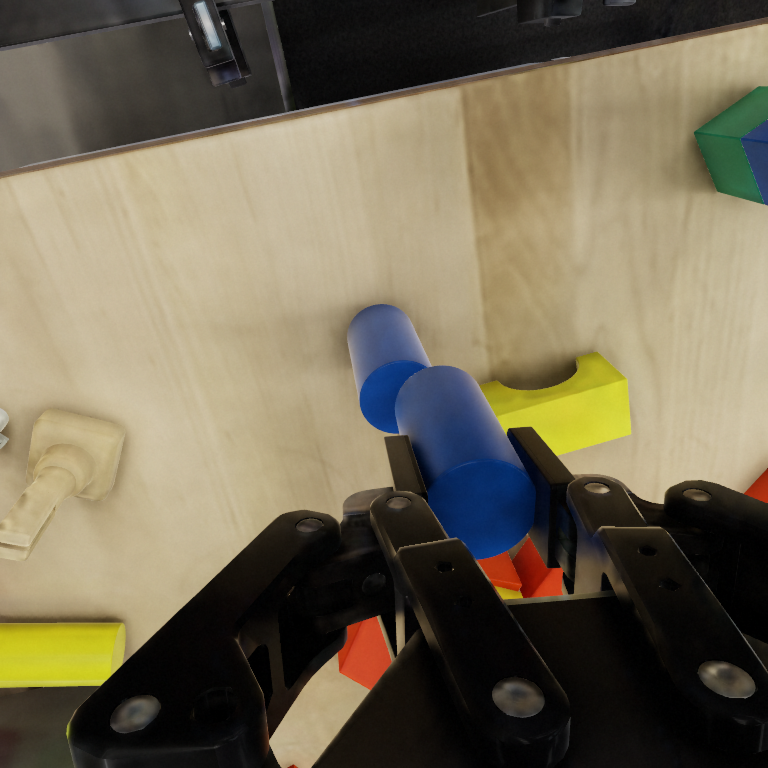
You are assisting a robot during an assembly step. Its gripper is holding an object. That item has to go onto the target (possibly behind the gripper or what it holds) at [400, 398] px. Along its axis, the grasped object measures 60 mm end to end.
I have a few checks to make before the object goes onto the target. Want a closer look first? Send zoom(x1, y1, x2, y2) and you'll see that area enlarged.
zoom(280, 270, 560, 550)
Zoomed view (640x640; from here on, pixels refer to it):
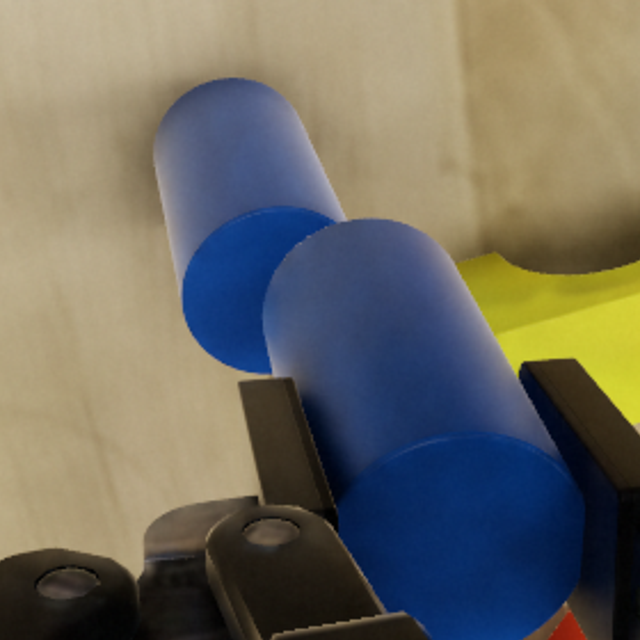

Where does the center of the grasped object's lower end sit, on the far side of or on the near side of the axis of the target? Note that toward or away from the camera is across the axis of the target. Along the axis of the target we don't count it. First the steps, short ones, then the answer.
Leading end at (363, 310), target at (276, 294)
Gap along the axis ≈ 14.7 mm
Pushed straight on, it lands at (343, 265)
Its miss has a component of 4.3 px to the near side
Scale that way ≈ 5.66 px/mm
Offset = 4.3 / 5.66 = 0.8 mm
=> Near side

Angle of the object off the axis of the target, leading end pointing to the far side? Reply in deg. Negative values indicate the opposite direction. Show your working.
Leading end at (363, 310)
50 mm back along its center line: (436, 504)
If it were straight, that would be at (454, 522)
The difference has a component of 22.6 px to the near side
At about 6.97 px/mm, that's 22.6 / 6.97 = 3.2 mm
Its rear end leans asin(3.2 / 50) = 4° that way, so its leading end points to the far side
=> 4

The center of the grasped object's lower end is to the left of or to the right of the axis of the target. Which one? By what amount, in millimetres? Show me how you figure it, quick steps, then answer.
Leading end at (363, 310), target at (276, 294)
Gap along the axis ≈ 14.7 mm
Pushed straight on, it lands at (343, 265)
Its miss has a component of 73.1 px right
Scale that way ≈ 6.49 px/mm
Offset = 73.1 / 6.49 = 11.3 mm
=> Right, 11.3 mm

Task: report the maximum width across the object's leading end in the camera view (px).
204 px

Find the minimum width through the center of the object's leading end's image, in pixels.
180 px

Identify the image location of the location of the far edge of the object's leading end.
(392, 393)

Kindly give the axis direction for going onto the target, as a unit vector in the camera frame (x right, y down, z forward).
[-0.13, -0.45, 0.89]

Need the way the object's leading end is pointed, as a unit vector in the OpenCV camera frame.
[-0.08, -0.40, 0.91]

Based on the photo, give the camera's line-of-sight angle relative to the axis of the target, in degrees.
29 deg

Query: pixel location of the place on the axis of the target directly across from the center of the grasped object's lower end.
(291, 342)
